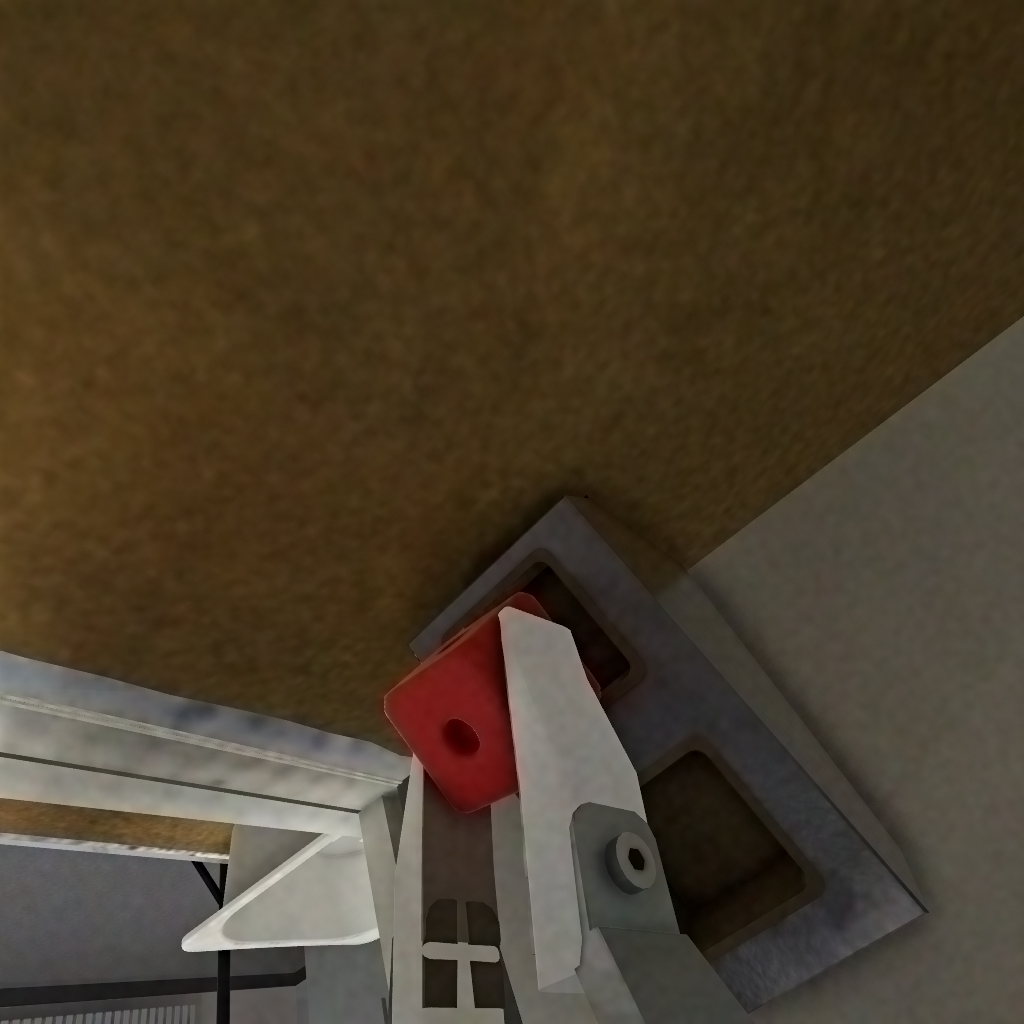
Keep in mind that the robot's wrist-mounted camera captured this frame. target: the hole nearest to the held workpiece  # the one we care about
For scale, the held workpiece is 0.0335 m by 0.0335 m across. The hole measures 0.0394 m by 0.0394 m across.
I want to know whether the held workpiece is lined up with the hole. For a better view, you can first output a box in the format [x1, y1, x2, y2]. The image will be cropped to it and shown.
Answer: [360, 450, 670, 760]
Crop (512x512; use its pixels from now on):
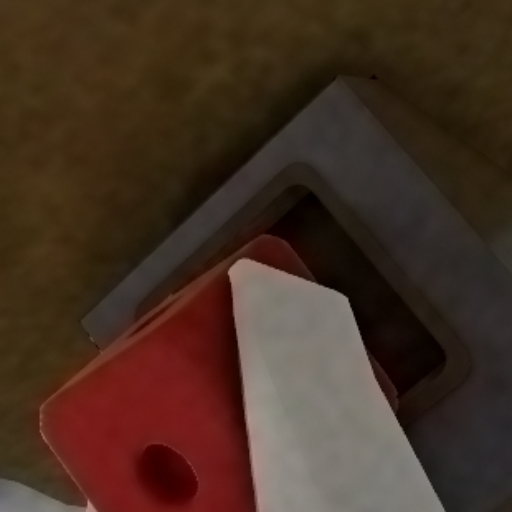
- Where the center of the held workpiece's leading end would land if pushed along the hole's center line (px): [291, 339]
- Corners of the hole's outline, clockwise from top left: [145, 317], [299, 175], [455, 362], [282, 501]
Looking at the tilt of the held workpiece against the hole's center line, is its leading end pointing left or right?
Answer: Right
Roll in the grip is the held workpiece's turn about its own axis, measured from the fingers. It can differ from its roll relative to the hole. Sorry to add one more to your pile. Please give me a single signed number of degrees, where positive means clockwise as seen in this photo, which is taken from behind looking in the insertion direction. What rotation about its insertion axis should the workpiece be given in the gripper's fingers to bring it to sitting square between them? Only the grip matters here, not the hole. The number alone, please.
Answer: -9
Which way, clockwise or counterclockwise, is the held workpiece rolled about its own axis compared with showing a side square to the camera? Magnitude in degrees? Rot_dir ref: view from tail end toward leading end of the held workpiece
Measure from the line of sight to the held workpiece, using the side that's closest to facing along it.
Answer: 15° clockwise
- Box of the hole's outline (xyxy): [145, 175, 455, 501]
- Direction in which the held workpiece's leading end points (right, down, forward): [0.44, -0.27, 0.86]
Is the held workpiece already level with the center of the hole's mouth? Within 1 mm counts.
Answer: No
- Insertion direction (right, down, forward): [0.37, 0.01, 0.93]
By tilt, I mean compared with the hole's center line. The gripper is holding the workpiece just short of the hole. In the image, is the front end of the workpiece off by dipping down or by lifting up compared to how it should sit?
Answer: up
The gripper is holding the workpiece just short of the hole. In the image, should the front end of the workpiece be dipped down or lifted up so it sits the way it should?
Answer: down
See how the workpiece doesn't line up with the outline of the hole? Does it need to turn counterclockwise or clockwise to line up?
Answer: counterclockwise
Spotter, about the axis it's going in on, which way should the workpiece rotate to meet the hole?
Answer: Counterclockwise
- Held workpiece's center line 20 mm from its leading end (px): [212, 421]
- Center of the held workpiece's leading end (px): [271, 352]
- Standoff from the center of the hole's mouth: 10 mm
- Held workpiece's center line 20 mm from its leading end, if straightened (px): [221, 384]
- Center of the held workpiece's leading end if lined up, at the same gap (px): [270, 351]
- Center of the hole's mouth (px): [291, 338]
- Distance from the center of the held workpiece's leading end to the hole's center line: 0 mm
